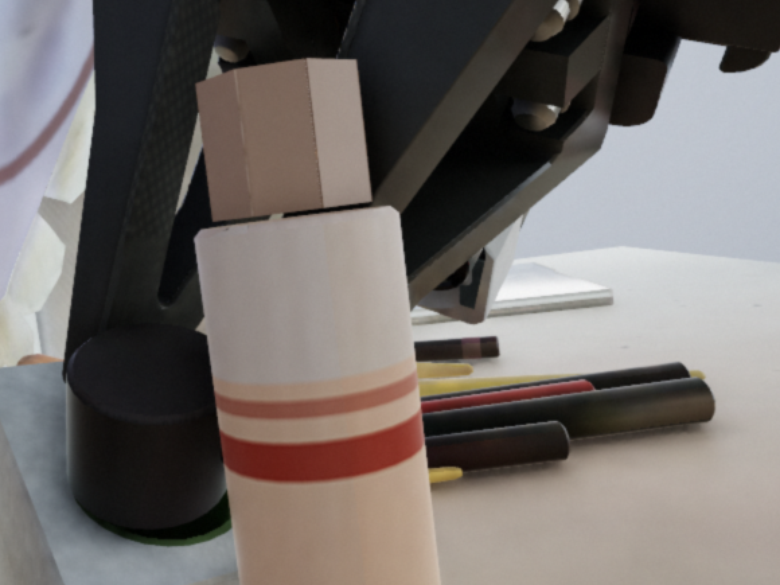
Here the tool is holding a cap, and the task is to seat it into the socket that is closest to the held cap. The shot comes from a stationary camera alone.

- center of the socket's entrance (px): (161,478)
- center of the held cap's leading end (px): (149,473)

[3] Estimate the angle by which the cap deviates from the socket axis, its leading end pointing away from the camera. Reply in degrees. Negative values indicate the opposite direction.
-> 3

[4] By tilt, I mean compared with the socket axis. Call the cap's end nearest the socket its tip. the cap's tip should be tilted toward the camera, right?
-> yes
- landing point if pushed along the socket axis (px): (147,484)
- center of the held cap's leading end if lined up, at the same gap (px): (163,467)
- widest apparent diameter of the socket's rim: 165 px
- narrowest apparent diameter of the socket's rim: 109 px
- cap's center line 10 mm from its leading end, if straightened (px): (161,406)
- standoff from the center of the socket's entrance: 1.8 mm
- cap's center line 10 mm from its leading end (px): (152,407)
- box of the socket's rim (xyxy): [78, 428, 241, 538]

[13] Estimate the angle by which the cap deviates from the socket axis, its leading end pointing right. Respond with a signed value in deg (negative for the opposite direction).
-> 5

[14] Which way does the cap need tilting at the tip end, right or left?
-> Left

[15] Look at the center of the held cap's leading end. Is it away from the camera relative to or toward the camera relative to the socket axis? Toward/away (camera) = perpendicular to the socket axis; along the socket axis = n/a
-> toward

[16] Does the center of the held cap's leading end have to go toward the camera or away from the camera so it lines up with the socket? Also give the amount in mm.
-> 1.6 mm away
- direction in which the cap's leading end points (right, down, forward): [-0.10, 0.88, 0.46]
